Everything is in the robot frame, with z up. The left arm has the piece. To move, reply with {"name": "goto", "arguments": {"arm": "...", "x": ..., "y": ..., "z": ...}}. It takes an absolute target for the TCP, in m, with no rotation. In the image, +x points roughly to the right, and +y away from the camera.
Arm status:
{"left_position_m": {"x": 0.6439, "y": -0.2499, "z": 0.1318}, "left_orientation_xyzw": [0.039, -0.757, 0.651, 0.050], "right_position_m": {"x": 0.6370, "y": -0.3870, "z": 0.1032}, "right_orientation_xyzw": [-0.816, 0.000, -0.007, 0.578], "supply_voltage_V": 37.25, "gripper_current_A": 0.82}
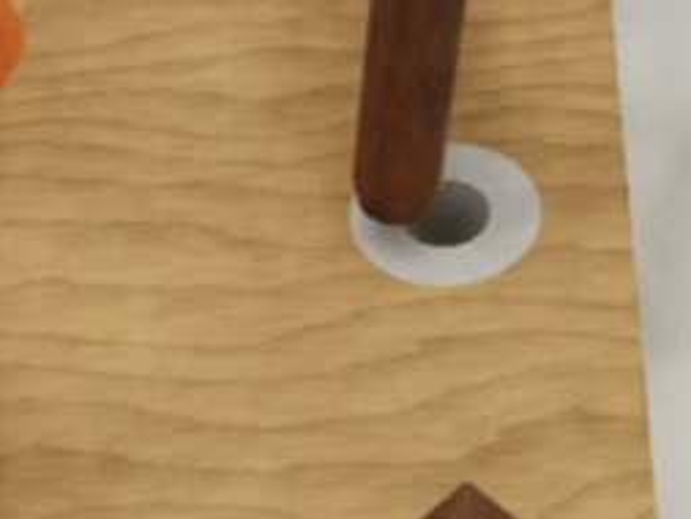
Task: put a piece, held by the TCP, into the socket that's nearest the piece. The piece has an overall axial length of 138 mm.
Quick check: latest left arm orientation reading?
[0.039, -0.757, 0.651, 0.050]
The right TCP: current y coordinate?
-0.3870 m
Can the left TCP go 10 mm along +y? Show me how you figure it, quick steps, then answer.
Now at {"x": 0.6439, "y": -0.2499, "z": 0.1318}
Move by {"x": 0.0000, "y": 0.0100, "z": 0.0000}
x: 0.6439 + 0.0000 = 0.6439
y: -0.2499 + 0.0100 = -0.2399
z: 0.1318 + 0.0000 = 0.1318
Answer: {"name": "goto", "arguments": {"arm": "left", "x": 0.6439, "y": -0.2399, "z": 0.1318}}
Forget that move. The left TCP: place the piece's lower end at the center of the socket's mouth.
{"name": "goto", "arguments": {"arm": "left", "x": 0.6503, "y": -0.2484, "z": 0.1283}}
